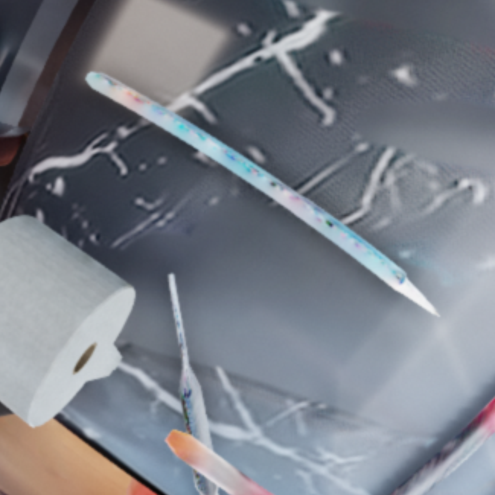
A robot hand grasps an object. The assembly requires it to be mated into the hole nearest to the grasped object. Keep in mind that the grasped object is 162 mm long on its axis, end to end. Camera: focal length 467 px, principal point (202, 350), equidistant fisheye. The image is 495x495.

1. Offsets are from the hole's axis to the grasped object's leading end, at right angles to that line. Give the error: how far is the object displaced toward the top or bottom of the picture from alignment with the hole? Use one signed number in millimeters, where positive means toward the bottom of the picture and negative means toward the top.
+3.5 mm
